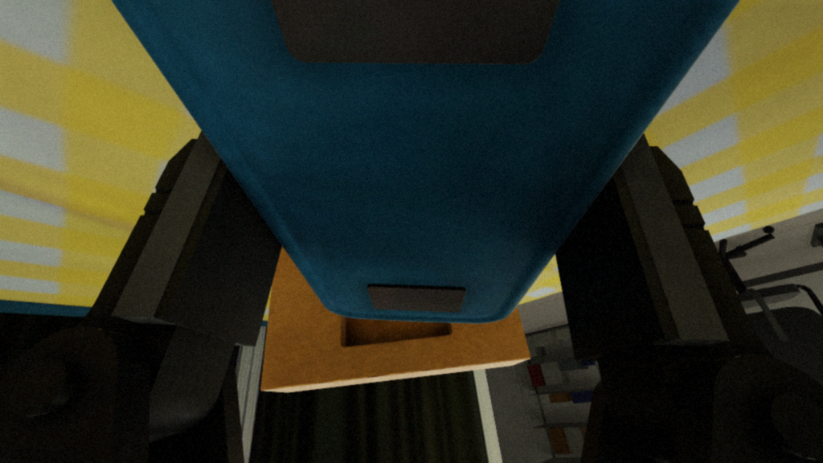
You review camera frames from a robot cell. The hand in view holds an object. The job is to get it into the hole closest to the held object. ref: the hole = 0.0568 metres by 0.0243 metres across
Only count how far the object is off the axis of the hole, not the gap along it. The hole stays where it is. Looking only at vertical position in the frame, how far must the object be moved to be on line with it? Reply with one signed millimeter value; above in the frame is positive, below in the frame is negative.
+5.9 mm
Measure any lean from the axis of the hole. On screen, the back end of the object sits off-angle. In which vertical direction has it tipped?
Up
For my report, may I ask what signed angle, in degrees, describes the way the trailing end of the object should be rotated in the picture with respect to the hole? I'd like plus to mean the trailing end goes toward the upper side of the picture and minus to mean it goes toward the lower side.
-5°
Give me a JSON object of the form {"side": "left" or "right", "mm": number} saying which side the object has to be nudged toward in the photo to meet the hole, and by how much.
{"side": "left", "mm": 11.5}
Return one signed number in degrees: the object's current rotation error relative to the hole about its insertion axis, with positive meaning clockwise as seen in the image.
9
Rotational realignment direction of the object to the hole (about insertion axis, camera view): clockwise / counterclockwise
counterclockwise
